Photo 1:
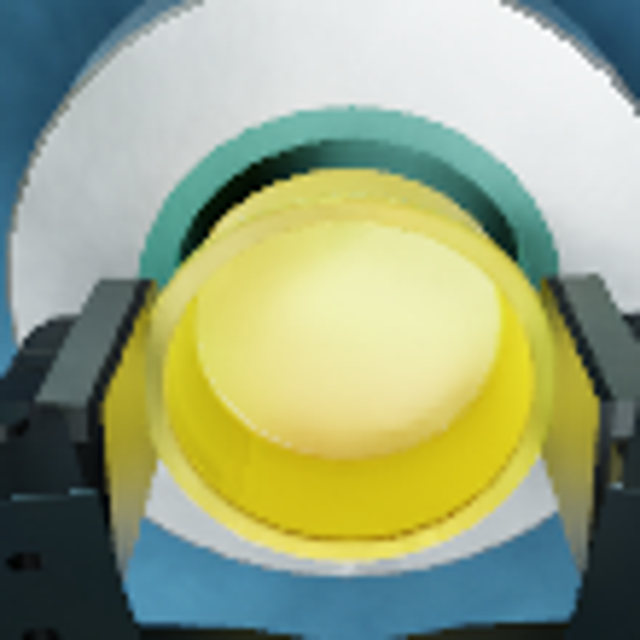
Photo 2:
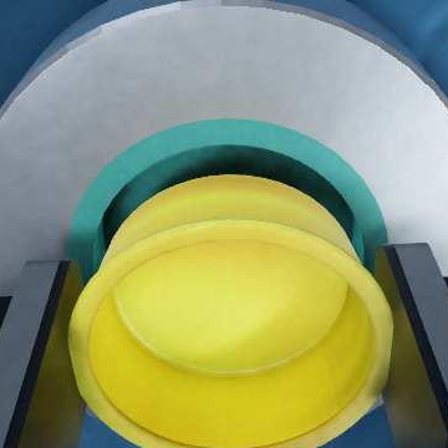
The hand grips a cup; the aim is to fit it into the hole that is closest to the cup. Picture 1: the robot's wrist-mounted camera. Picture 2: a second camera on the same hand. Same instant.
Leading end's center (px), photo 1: [348, 323]
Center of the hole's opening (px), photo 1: [349, 307]
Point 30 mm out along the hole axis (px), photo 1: [353, 433]
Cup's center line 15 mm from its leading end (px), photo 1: [348, 378]
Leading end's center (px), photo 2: [230, 282]
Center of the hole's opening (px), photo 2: [228, 269]
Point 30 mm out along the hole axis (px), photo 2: [230, 393]
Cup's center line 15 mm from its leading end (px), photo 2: [231, 343]
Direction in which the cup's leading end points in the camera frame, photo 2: [-0.02, -0.56, 0.83]
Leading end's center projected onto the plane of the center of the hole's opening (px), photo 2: [230, 268]
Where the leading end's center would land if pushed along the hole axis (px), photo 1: [347, 308]

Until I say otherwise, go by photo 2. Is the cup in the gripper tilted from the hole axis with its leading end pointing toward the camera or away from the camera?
Toward

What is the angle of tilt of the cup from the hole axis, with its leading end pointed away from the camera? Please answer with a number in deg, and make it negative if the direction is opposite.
-2
